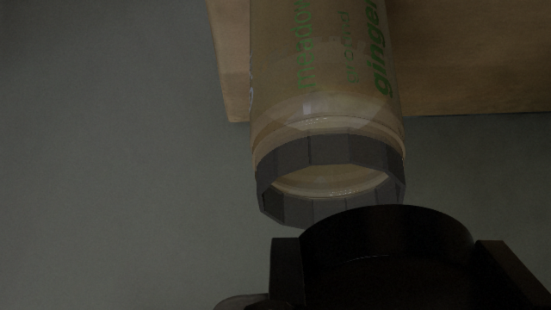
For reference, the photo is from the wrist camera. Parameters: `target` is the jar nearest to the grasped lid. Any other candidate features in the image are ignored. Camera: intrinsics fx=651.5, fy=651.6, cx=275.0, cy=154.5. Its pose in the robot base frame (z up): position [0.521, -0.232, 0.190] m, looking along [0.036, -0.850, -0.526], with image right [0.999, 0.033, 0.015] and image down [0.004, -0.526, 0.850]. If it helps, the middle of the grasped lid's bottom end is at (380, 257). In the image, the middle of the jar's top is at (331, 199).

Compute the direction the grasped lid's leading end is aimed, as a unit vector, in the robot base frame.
[0.02, -0.15, -0.99]
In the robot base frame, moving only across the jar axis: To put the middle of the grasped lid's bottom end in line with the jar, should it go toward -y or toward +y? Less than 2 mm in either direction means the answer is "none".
-y
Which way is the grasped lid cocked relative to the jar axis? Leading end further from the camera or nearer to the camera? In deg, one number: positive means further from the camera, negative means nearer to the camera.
+9
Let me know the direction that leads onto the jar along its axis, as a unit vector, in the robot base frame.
[0.00, 0.00, -1.00]
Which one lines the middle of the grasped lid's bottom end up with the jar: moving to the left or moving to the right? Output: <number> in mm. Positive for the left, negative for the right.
+12.1
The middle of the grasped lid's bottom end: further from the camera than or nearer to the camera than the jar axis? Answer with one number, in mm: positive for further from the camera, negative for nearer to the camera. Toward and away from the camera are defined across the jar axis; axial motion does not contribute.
-1.3
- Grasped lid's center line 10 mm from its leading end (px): (384, 291)
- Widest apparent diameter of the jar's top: 148 px
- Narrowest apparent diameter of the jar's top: 69 px
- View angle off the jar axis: 62 degrees
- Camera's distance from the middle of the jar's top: 18.7 cm
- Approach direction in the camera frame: [-0.02, -0.85, 0.53]
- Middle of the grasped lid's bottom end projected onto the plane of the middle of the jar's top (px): (373, 194)
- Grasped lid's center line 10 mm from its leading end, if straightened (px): (384, 294)
